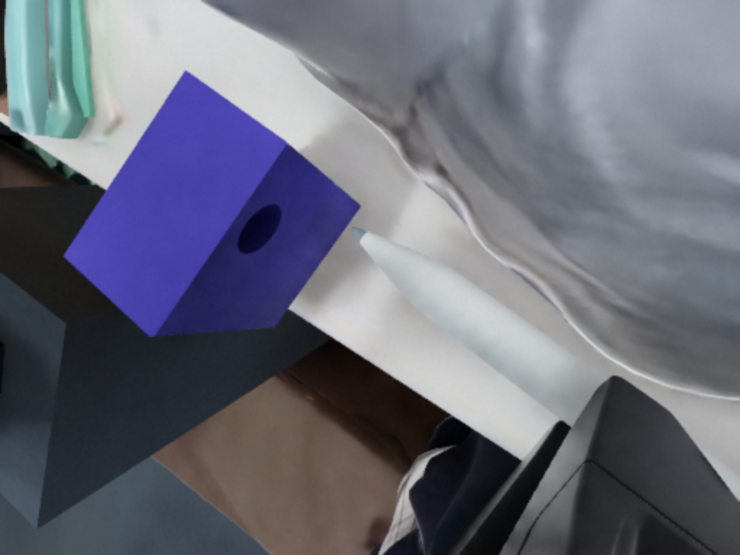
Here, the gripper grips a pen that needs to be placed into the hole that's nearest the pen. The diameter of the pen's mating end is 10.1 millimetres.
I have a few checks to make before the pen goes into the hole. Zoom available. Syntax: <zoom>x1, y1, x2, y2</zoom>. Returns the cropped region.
<zoom>120, 50, 470, 400</zoom>
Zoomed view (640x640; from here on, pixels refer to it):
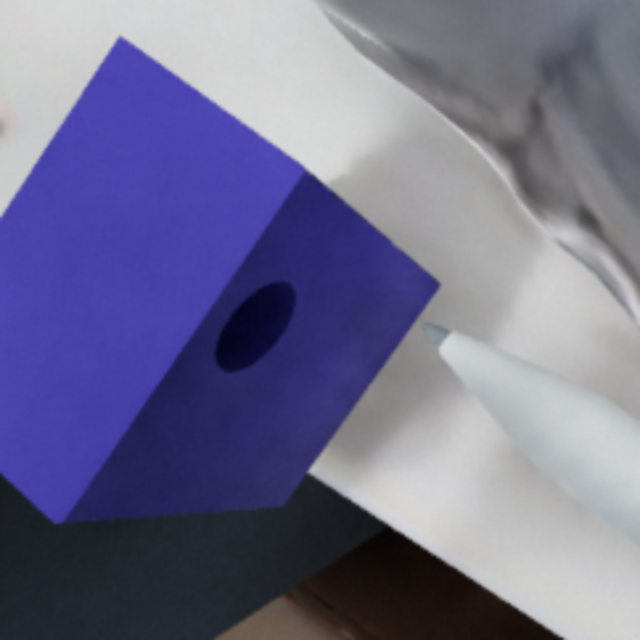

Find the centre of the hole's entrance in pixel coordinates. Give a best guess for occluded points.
(257, 327)

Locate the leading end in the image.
(423, 324)

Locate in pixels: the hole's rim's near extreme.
(232, 313)

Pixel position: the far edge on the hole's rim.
(278, 340)

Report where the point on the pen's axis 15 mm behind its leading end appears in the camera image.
(531, 404)

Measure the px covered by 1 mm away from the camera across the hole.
4.4

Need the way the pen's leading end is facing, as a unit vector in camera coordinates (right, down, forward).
[-0.77, -0.59, 0.23]

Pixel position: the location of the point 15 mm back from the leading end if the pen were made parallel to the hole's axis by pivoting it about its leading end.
(531, 404)

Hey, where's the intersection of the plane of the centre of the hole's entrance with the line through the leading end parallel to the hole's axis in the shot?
(329, 255)

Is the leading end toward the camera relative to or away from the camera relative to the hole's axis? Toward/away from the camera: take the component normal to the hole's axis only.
Away

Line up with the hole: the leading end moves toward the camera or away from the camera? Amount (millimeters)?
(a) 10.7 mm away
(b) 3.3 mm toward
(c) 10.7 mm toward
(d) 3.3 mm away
b

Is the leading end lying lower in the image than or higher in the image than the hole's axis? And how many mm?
11.4 mm higher

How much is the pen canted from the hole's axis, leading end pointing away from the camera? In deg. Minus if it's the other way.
-0.1
